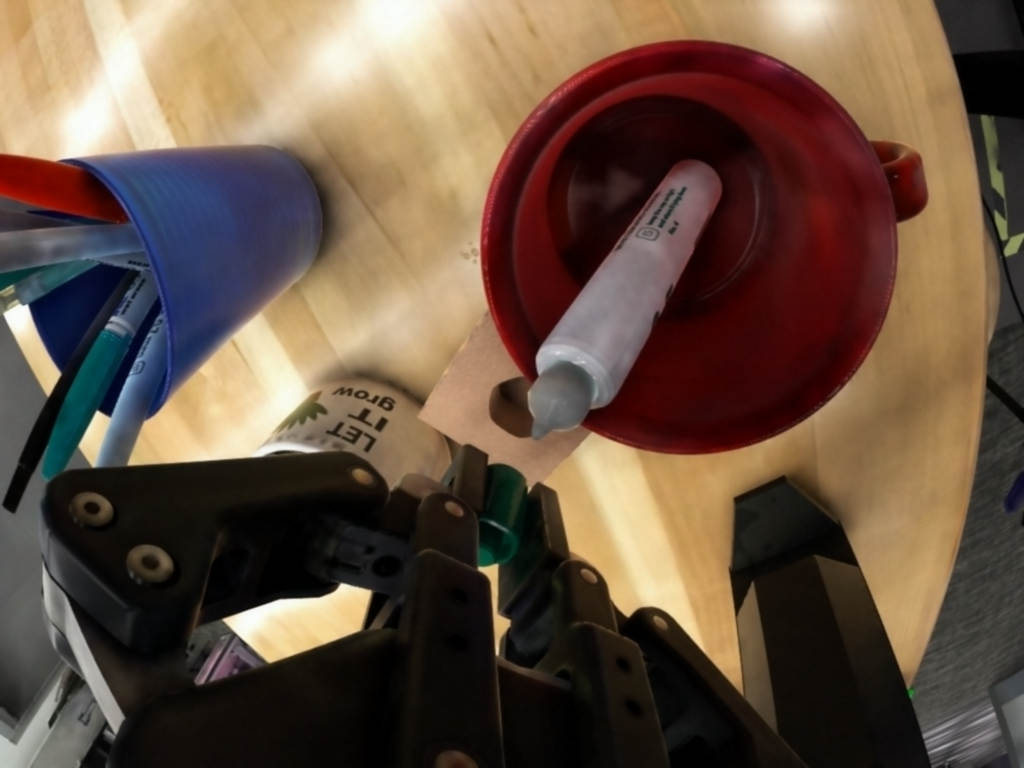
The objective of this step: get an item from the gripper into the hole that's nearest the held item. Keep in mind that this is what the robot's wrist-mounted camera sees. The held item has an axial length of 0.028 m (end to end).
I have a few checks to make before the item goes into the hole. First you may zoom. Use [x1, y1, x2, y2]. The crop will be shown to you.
[380, 310, 690, 620]
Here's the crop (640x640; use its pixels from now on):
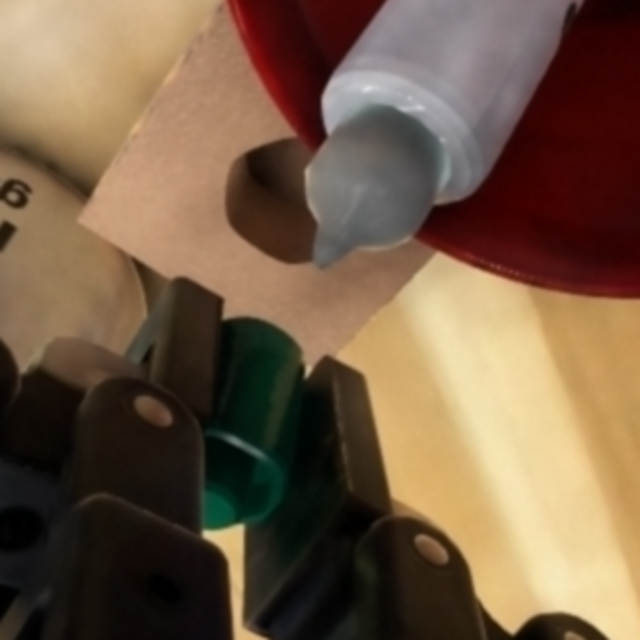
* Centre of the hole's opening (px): (295, 203)
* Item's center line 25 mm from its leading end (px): (208, 494)
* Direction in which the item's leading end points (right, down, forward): [0.18, -0.49, 0.85]
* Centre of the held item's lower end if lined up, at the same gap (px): (261, 317)
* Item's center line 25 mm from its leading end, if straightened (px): (211, 492)
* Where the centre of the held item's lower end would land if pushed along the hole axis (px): (284, 242)

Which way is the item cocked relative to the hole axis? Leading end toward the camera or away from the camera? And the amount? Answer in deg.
Toward, 1°

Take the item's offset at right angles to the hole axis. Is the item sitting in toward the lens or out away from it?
out

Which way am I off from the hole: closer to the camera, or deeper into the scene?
Deeper into the scene.
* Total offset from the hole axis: 7.7 mm
